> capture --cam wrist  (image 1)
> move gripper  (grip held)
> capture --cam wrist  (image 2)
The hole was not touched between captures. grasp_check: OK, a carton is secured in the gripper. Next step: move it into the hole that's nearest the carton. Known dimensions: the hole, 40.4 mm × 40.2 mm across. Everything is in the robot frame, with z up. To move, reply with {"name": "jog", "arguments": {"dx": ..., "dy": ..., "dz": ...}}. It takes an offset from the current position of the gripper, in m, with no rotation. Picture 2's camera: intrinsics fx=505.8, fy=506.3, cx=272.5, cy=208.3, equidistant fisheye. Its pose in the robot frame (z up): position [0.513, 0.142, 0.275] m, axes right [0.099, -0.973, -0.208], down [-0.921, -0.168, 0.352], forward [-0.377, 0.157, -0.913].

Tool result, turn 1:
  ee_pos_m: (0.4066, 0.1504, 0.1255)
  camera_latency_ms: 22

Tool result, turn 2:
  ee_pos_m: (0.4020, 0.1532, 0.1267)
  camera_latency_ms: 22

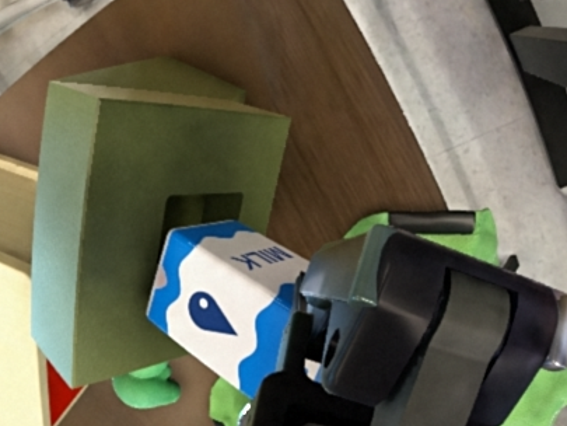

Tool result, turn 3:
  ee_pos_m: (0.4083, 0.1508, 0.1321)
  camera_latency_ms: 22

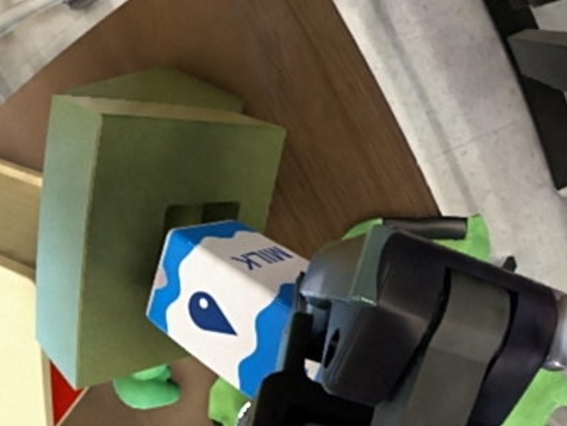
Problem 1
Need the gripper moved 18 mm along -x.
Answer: {"name": "jog", "arguments": {"dx": -0.0180, "dy": 0.0000, "dz": 0.0000}}

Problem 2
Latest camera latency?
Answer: 22 ms
